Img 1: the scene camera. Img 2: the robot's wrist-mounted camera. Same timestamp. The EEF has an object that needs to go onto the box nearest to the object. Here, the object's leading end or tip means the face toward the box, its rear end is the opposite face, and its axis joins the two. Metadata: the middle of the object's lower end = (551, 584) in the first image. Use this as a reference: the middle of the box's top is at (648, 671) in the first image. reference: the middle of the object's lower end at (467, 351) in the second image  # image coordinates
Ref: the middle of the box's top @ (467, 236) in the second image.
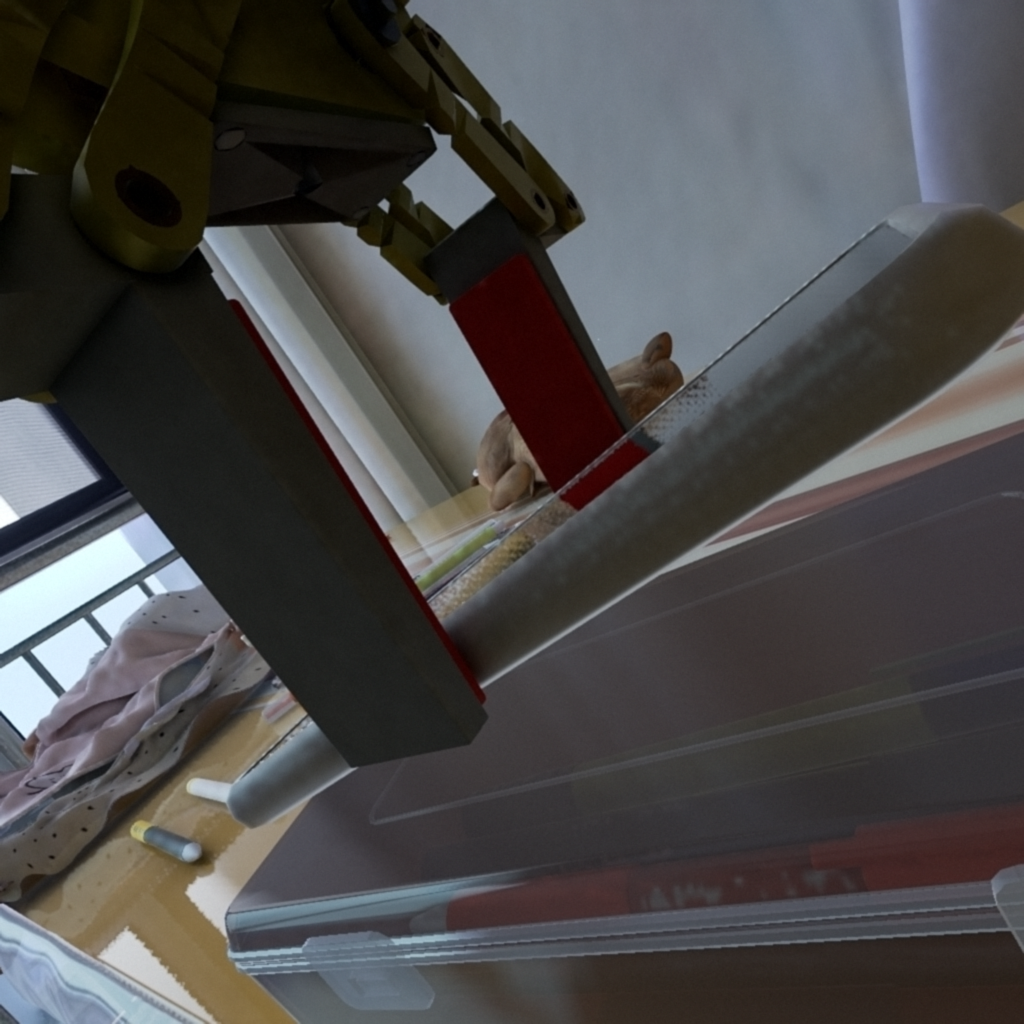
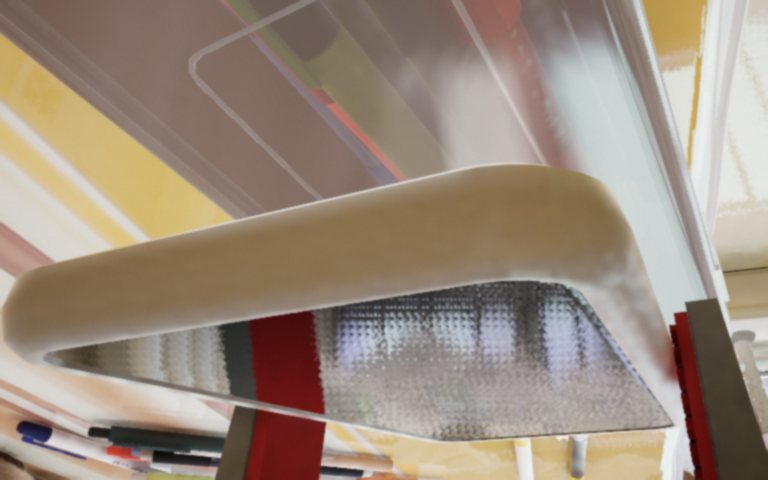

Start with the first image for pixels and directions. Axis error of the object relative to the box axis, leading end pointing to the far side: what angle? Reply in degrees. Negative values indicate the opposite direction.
-10

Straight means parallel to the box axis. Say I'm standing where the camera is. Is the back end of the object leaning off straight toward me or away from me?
Away

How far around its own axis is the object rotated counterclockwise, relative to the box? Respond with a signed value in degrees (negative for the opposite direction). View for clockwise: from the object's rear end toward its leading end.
-3

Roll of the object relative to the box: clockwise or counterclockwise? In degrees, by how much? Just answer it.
3 degrees clockwise

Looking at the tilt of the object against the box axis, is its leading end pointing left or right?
Right

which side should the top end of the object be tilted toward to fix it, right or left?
right

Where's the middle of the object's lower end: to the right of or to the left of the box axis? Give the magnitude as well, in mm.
5.6 mm left

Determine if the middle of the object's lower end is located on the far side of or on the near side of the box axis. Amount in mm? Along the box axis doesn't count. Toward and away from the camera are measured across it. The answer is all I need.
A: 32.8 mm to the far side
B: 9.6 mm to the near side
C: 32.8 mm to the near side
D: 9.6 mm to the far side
D

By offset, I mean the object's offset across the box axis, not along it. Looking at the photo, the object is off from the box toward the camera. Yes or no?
No
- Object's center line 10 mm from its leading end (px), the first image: (514, 543)
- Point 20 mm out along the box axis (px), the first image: (587, 578)
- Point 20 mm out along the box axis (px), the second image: (474, 328)
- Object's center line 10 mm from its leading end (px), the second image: (470, 403)
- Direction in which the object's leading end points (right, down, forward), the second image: [-0.02, -0.93, 0.37]
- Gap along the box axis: 19.5 mm
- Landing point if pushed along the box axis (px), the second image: (462, 266)
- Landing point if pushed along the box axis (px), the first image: (607, 667)
